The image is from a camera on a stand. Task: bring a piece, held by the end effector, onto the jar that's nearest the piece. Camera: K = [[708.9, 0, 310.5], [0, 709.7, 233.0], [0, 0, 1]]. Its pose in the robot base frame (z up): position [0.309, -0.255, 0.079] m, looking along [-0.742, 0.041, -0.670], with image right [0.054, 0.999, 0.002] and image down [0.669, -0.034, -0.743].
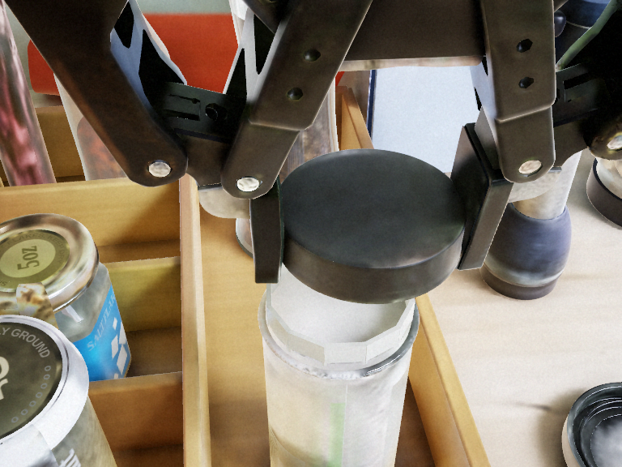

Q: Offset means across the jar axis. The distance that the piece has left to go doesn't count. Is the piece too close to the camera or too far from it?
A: Too close
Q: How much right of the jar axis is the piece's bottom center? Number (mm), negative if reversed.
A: 7.0
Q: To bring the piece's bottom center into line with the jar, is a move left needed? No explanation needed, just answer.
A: yes
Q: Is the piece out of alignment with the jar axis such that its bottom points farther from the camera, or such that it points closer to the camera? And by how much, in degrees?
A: closer, 1 degree
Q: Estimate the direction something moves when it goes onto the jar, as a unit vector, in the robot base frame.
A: [0.00, 0.00, -1.00]
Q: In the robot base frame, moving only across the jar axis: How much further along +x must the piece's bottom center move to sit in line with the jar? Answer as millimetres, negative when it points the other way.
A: -2.1
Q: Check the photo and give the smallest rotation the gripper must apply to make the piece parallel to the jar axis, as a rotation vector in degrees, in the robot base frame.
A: [0, 1, 0]
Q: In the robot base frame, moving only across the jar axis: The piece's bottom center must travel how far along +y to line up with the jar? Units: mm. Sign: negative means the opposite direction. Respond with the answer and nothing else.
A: -6.7
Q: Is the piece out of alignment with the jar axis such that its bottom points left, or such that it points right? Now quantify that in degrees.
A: 0 degrees
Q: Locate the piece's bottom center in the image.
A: (367, 236)
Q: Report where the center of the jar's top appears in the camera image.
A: (339, 289)
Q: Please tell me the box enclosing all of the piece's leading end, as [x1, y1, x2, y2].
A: [274, 181, 460, 304]
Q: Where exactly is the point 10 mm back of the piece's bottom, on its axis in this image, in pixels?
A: (369, 208)
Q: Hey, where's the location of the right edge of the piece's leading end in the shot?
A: (461, 242)
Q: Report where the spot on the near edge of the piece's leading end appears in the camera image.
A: (364, 304)
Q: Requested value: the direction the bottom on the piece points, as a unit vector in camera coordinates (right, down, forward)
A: [0.00, 0.75, 0.66]
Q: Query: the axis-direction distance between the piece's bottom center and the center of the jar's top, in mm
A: 22.2 mm
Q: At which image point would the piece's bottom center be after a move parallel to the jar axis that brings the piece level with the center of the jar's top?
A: (363, 293)
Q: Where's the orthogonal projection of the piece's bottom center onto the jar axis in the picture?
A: (341, 232)
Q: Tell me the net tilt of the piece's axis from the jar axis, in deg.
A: 1 degree
